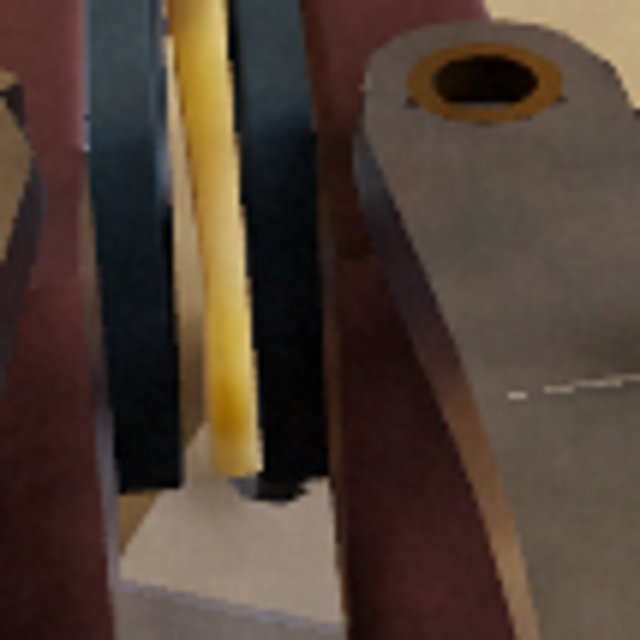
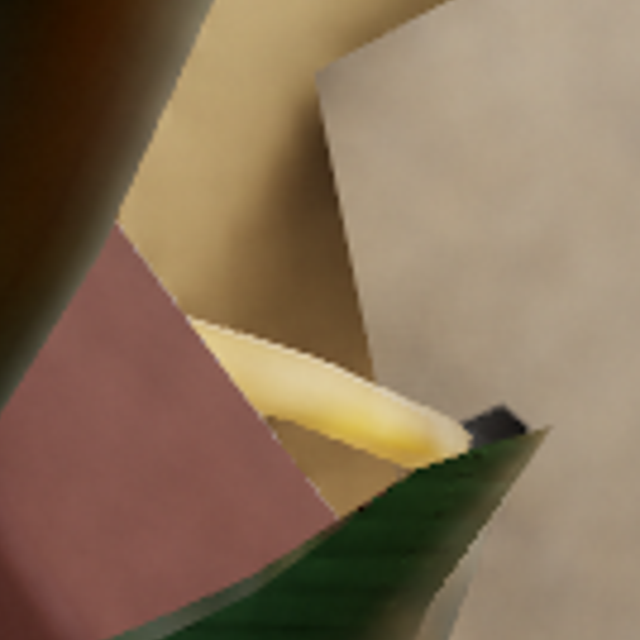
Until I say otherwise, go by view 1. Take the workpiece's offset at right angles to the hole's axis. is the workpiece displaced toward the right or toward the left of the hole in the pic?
toward the left
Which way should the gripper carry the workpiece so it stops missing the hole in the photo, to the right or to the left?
It should carry it to the right.
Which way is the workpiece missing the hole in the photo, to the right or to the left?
It's missing it to the left.
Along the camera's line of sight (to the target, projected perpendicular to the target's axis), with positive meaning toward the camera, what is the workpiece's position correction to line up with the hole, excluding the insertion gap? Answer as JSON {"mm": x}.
{"mm": 1.4}
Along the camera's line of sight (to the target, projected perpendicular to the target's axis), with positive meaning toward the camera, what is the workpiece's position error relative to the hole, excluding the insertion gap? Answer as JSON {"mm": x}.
{"mm": -1.4}
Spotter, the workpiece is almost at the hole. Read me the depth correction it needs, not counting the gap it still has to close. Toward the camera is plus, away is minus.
+1.4 mm
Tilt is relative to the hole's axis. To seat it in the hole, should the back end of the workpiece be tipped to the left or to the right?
right
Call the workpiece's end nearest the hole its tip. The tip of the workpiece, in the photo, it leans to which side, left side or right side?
right
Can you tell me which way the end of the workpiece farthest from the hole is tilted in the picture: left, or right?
Left
